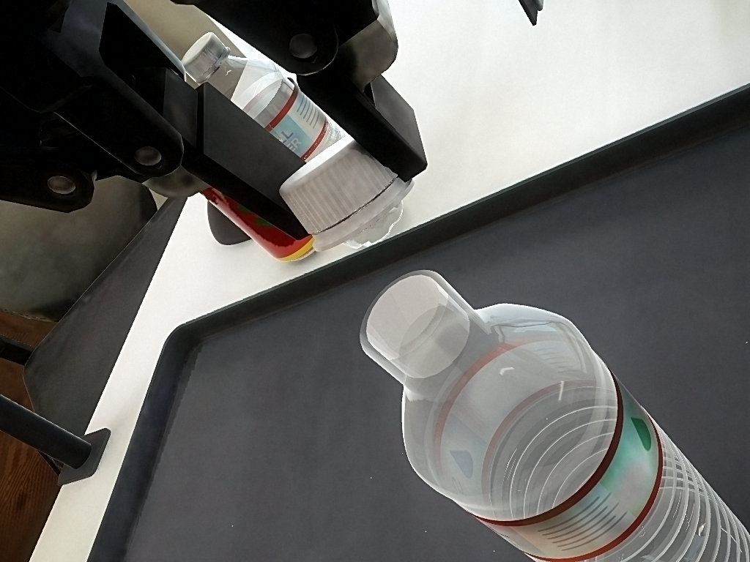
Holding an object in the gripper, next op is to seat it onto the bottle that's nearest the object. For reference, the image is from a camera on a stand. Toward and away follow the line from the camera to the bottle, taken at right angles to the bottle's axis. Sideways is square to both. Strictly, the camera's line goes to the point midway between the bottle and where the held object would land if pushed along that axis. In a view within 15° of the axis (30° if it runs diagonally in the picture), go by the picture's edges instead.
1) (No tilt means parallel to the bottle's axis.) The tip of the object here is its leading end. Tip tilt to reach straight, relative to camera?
19° away from the camera.
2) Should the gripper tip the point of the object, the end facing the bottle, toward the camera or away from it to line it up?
Away from it
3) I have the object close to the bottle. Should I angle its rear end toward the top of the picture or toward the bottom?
Bottom
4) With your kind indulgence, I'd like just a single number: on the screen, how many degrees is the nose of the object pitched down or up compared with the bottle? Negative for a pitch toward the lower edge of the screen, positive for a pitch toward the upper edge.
-10°
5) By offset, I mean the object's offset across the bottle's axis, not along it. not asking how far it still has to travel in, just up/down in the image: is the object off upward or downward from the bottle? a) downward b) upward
b
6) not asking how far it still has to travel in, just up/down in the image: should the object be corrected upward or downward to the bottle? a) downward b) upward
a
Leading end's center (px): (365, 216)
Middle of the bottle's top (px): (401, 311)
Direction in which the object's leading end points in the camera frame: [0.56, 0.78, 0.27]
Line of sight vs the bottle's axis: 53 deg
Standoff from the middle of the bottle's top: 24.7 mm
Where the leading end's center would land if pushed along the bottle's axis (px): (426, 279)
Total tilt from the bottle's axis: 21 deg
